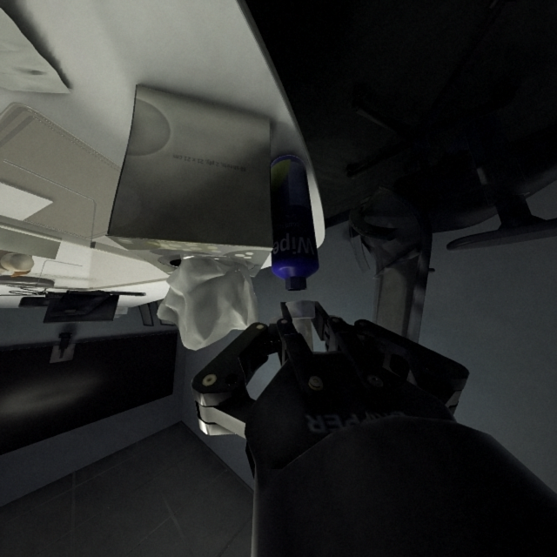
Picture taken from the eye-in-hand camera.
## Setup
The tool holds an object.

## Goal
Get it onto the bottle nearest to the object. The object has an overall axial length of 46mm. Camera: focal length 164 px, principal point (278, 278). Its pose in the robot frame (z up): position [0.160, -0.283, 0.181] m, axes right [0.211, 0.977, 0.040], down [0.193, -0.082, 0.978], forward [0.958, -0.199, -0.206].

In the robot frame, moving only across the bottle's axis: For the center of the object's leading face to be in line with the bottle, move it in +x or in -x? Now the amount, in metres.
Unclear from this view: somewhere between 0.0050 m -x and 0.0210 m +x. I'd look again from closer, or from another side.
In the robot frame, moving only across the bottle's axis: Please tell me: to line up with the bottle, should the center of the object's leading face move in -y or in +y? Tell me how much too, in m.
-y, 0.0030 m
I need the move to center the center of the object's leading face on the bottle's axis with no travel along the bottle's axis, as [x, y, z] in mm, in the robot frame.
[4.6, -3.0, 0.0]
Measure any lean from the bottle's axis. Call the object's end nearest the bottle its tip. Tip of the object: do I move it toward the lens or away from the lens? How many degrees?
Toward the lens, 5°
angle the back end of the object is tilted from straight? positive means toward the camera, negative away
+5°
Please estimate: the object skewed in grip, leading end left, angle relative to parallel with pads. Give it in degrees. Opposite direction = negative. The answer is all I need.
0
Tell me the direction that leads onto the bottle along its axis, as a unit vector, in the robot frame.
[0.00, 0.00, -1.00]
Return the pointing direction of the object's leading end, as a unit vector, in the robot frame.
[0.08, -0.02, -1.00]
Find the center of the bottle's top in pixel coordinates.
(296, 289)
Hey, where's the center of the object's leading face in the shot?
(299, 302)
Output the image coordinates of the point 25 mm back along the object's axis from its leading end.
(301, 328)
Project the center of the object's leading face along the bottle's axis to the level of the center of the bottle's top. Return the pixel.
(298, 288)
